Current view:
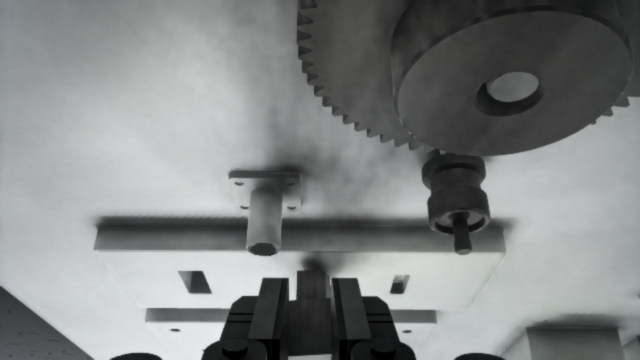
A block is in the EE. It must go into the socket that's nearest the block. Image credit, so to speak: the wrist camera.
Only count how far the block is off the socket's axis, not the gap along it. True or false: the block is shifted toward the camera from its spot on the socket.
True
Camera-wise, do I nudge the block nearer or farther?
farther
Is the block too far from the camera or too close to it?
Too close to the camera, by 8.8 mm.
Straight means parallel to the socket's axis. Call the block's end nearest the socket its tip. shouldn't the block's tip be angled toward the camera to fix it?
yes
